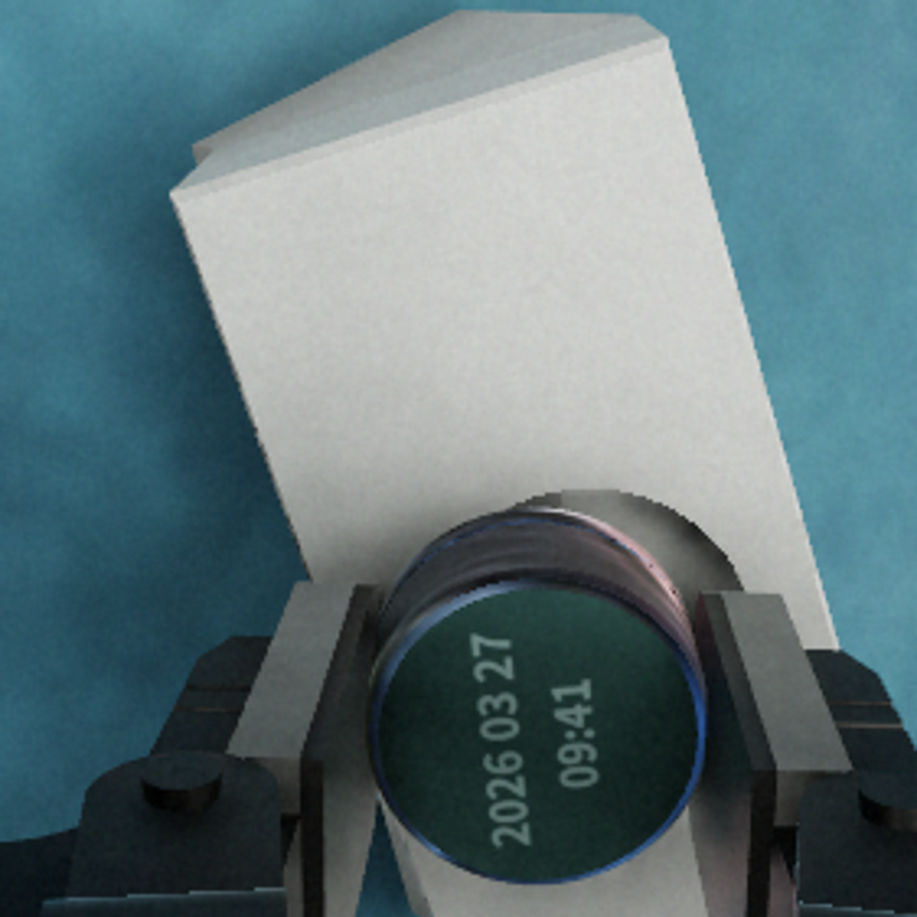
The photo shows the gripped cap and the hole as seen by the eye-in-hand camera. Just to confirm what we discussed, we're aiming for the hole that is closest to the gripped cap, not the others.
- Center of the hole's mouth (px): (586, 647)
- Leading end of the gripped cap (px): (532, 658)
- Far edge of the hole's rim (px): (602, 798)
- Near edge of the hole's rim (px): (569, 489)
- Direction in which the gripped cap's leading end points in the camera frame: [0.00, -0.27, 0.96]
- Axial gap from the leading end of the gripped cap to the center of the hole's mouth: 1 mm
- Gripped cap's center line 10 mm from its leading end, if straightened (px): (536, 706)
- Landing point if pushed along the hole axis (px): (532, 652)
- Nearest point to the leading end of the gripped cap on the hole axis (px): (587, 653)

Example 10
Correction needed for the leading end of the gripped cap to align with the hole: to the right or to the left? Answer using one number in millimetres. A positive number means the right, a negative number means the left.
5
